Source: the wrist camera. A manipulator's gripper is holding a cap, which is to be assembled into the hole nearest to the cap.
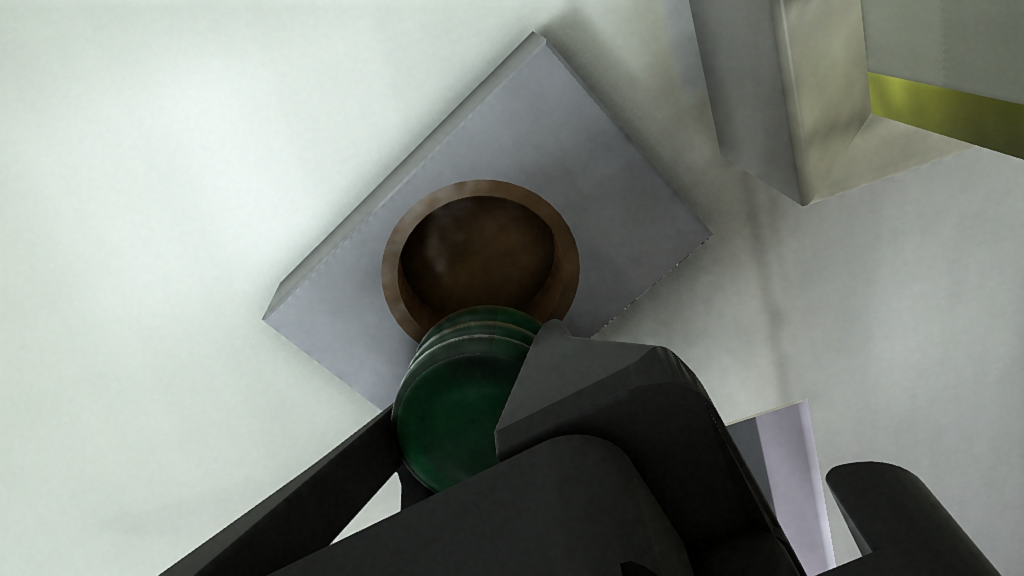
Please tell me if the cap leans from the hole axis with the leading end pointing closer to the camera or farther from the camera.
farther
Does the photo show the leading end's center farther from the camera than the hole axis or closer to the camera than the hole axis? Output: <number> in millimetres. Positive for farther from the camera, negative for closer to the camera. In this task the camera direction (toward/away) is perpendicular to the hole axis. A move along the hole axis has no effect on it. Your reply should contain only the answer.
21
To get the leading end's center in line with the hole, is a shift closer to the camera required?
yes
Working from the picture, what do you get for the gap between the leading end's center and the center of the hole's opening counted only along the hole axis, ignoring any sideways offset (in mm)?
7
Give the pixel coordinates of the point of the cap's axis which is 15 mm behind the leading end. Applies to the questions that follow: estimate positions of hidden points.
(485, 412)
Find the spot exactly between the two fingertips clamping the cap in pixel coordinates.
(491, 383)
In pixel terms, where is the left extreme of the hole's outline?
(398, 289)
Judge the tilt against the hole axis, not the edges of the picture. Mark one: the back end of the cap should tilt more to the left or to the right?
right
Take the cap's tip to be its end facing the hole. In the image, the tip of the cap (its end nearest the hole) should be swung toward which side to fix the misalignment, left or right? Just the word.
left
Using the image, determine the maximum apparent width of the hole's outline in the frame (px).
167
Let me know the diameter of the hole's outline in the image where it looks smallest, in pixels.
152
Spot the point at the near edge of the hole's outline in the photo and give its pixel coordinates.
(469, 196)
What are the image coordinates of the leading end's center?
(491, 377)
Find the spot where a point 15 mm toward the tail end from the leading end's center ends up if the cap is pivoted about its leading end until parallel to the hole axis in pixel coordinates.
(497, 417)
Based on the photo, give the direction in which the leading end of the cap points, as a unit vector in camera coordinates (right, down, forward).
[0.05, -0.34, 0.94]
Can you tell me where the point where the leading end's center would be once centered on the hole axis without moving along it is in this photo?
(484, 289)
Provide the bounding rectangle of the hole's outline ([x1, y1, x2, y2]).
[397, 195, 563, 349]
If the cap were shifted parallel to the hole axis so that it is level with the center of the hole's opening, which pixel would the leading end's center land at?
(488, 360)
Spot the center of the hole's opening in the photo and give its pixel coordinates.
(482, 276)
